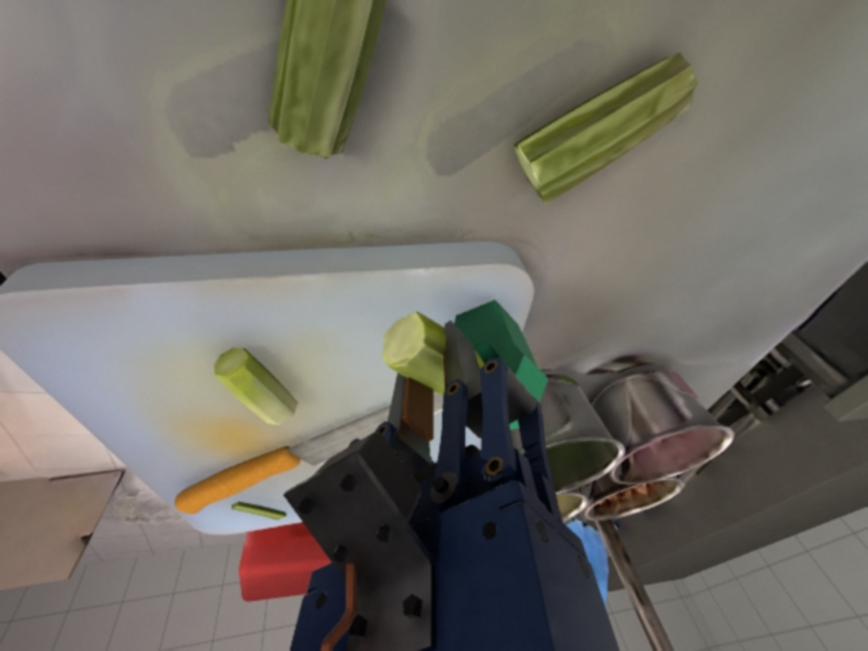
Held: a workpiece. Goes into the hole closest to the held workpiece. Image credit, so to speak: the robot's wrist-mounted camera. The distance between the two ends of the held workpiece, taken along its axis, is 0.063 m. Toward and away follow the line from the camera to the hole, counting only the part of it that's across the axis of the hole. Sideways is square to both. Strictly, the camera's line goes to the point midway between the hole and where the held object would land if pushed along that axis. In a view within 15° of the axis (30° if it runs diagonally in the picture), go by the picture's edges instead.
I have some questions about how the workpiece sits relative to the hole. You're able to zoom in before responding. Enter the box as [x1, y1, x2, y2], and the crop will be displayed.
[380, 300, 540, 460]
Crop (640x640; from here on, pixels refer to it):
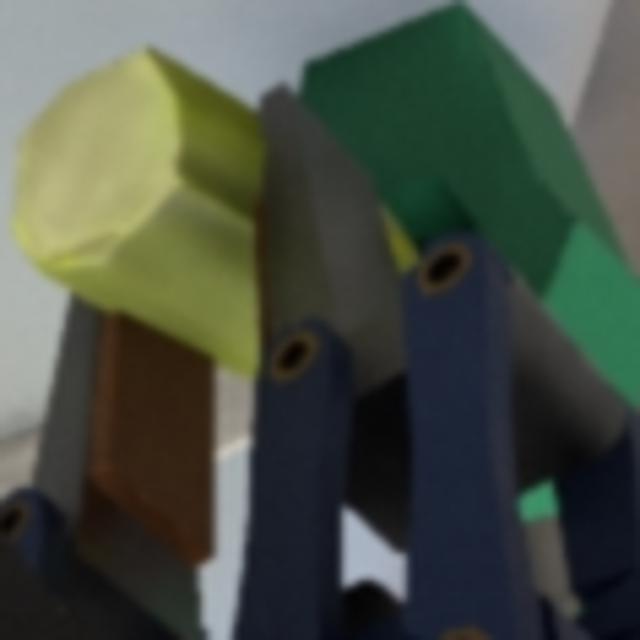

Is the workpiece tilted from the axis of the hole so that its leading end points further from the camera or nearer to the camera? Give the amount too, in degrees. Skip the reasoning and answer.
Further, 6°

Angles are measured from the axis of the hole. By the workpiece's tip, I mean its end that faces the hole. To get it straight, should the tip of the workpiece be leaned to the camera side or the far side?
Lean it 6° to the camera side.

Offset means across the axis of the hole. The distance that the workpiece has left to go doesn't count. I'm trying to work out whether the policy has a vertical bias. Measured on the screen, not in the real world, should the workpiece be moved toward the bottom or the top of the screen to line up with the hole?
Top

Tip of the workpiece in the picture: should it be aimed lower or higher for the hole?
lower

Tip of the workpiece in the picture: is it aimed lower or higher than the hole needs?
higher

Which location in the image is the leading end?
[345, 308]

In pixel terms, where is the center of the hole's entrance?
[388, 280]

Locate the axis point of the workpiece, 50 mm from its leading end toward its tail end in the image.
[154, 189]

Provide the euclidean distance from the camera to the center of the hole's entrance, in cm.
24.1 cm

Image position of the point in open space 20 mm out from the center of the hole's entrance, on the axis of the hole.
[319, 225]

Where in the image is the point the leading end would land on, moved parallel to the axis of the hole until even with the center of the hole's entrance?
[360, 319]
